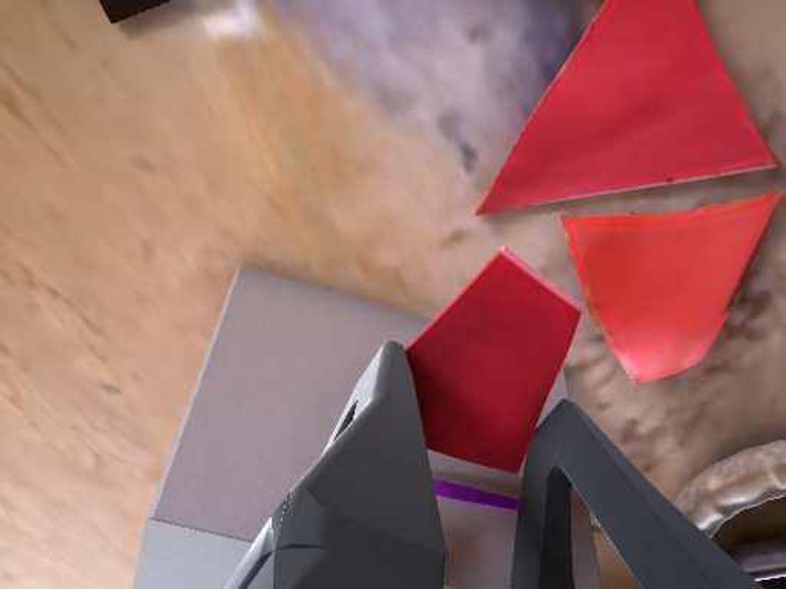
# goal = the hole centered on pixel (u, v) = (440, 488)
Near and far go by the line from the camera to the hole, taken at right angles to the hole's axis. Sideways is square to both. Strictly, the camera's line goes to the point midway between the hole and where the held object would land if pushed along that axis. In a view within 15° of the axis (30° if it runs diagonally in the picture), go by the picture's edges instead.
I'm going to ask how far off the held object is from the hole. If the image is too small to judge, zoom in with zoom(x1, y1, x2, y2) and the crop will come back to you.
zoom(180, 179, 590, 589)
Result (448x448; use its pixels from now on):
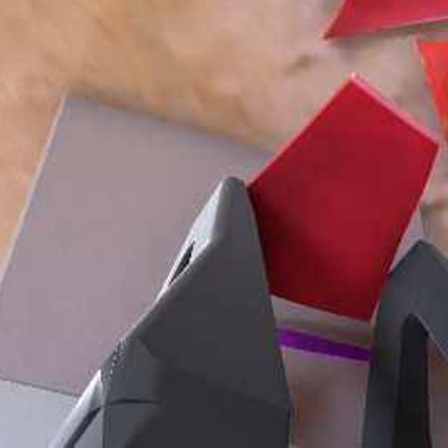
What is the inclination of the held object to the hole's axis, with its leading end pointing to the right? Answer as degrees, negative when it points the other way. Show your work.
Leading end at (273,294)
50 mm back along its center line: (393,102)
If it were straight, that would be at (368,98)
The difference has a component of 24.8 px to the right
At about 5.94 px/mm, that's 24.8 / 5.94 = 4.2 mm
Its back end leans asin(4.2 / 50) = 5° that way, so its leading end points to the left
Answer: -5
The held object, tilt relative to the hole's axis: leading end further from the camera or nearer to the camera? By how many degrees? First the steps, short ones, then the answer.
If it were straight, the held object would be seen about 47° from end-on
It's seen about 50° from end-on
Its back end leans 50 - 47 = 3° further from the camera, so its leading end points nearer to the camera
Answer: nearer, 3°
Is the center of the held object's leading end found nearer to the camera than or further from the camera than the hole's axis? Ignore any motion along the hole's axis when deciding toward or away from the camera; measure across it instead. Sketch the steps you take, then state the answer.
Leading end at (273,294), hole at (285,337)
Gap along the axis ≈ 14.6 mm
Pushed straight in, it lands at (251,340)
Its miss has a component of 18.3 px nearer to the camera
Scale that way ≈ 3.47 px/mm
Offset = 18.3 / 3.47 = 5.3 mm
Answer: nearer
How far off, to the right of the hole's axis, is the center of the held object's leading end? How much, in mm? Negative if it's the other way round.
-6.0
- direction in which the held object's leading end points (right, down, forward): [-0.39, 0.75, 0.53]
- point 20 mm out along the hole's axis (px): (317,274)
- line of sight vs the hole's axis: 45°
